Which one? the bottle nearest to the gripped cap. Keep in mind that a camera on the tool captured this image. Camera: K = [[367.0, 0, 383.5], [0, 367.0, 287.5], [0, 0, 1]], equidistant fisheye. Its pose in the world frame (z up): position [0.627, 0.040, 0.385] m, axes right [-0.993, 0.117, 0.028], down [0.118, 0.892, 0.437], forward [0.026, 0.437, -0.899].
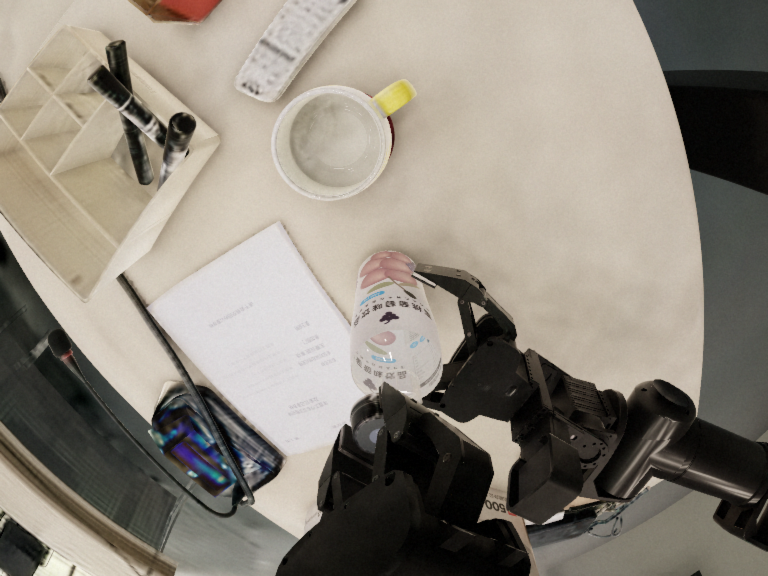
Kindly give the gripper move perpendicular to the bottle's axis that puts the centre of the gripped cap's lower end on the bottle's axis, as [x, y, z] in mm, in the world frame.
[-14.3, 1.6, 0.0]
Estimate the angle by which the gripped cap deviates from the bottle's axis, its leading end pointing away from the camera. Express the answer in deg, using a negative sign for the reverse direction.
7
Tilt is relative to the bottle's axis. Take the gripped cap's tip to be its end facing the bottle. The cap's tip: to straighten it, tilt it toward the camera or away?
Toward, by 7°.
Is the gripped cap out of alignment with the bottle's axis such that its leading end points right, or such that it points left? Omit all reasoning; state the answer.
left
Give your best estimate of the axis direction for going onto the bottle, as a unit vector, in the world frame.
[0.00, 0.00, -1.00]
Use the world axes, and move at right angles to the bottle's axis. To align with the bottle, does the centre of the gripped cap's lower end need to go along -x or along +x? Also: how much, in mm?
14 mm -x
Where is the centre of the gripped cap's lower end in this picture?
[377, 414]
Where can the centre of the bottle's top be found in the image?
[400, 406]
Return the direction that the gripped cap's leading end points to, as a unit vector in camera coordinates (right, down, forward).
[-0.10, -0.32, 0.94]
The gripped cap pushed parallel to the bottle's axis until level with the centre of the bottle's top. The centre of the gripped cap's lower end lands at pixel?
[376, 406]
